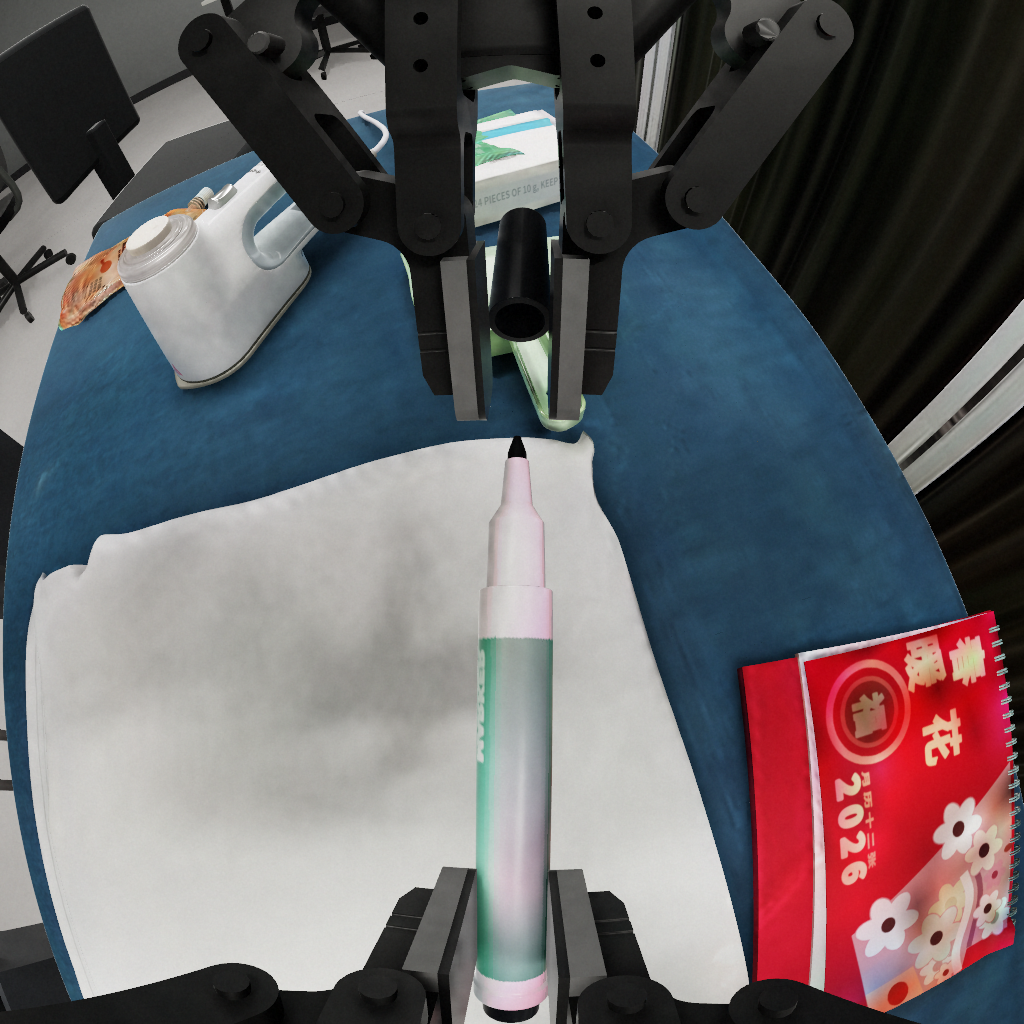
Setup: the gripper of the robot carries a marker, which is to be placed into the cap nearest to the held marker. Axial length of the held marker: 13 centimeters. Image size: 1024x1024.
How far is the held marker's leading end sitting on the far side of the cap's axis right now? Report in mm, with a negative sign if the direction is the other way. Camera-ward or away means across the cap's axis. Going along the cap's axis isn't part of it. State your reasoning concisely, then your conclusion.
Leading end at x=517, y=437, cap at x=519, y=321
Gap along the axis ≈ 31.1 mm
Pushed straight in, it lands at x=520, y=335
Its miss has a component of 14.3 px away from the camera
Scale that way ≈ 2.75 px/mm
Offset = 14.3 / 2.75 = 5.2 mm
=> +5.2

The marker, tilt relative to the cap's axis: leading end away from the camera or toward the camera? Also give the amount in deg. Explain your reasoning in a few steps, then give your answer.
If it were straight, the marker would be seen about 57° from end-on
It's seen about 64° from end-on
Its back end leans 64 - 57 = 7° away from the camera, so its leading end points toward the camera
=> Toward, 7°

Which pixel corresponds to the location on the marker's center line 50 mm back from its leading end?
x=515, y=669

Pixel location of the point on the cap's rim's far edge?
x=519, y=338

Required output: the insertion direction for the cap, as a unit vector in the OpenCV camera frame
[0.03, -0.91, 0.41]

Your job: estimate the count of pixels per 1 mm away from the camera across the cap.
2.8
